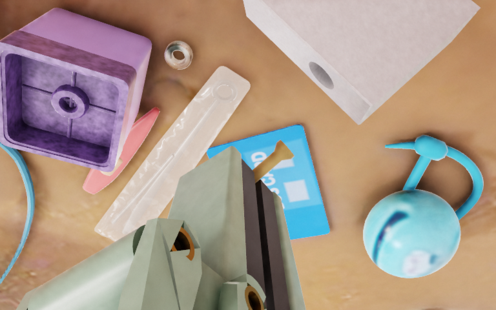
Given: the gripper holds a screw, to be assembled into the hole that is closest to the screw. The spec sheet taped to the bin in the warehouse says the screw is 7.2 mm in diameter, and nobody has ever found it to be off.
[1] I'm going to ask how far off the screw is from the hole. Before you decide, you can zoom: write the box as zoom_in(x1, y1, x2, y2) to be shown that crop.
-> zoom_in(210, 20, 410, 220)
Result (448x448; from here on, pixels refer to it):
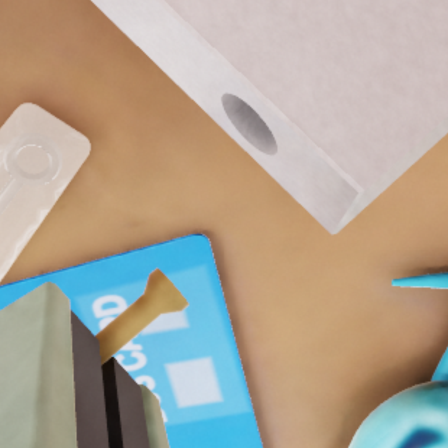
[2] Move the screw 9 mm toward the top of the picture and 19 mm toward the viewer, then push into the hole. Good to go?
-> No. Swing the screw's tail end 3 degrees toward the viewer, pivoting on its leading end. Then make that move, and guide it straight in.
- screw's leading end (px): (173, 286)
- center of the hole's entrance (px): (249, 124)
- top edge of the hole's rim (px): (222, 95)
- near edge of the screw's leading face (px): (175, 285)
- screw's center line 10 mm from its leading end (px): (121, 330)
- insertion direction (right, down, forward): [0.74, -0.67, 0.04]
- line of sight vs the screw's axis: 86 degrees
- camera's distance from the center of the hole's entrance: 10.7 cm
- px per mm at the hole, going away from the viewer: 2.7
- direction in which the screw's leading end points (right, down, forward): [0.76, -0.65, -0.02]
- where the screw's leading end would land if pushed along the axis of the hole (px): (263, 204)
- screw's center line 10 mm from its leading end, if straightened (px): (122, 332)
